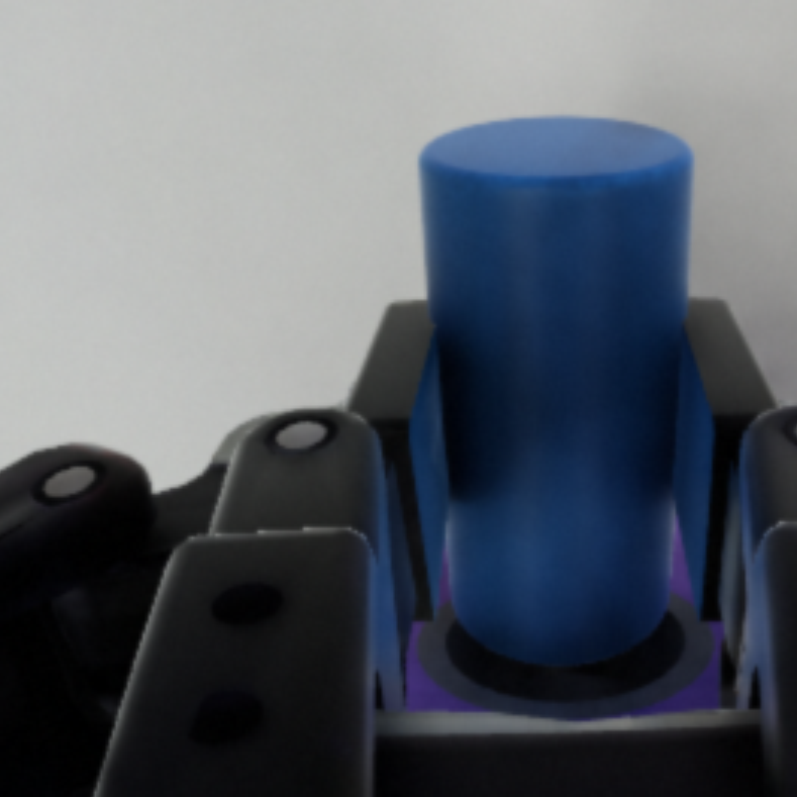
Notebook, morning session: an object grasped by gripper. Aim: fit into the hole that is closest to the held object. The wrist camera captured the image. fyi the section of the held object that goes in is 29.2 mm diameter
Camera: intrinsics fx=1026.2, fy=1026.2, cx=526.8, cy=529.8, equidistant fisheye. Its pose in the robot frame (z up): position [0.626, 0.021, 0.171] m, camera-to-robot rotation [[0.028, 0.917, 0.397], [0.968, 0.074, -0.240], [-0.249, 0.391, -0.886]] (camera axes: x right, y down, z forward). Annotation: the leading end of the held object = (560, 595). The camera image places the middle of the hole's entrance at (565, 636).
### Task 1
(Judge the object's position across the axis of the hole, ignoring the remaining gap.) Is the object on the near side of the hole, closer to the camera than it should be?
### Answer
No
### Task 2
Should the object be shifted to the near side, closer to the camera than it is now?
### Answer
Yes
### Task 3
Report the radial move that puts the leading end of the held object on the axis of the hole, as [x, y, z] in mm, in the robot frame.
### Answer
[0.0, 1.7, 4.6]
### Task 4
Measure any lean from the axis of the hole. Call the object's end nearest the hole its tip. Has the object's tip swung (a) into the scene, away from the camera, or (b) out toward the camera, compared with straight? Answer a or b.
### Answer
a
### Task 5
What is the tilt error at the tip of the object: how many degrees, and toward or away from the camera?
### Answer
12° away from the camera
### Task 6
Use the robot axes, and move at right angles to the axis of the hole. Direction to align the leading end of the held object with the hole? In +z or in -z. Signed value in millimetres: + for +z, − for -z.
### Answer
4.6
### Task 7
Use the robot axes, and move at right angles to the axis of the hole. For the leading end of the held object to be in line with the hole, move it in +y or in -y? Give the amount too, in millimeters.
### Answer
+y, 1.7 mm
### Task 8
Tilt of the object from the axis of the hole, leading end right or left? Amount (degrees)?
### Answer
0°
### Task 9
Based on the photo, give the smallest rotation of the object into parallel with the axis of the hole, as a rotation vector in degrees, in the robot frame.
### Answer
[0, -12, 3]
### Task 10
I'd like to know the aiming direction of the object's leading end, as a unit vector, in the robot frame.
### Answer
[0.98, -0.06, -0.20]
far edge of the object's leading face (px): (559, 532)
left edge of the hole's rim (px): (445, 637)
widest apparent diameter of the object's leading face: 217 px
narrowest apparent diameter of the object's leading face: 137 px
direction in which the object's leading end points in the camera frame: [0.02, 0.81, 0.58]
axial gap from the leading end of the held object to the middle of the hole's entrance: 3.6 mm
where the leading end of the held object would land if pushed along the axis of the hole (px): (560, 619)
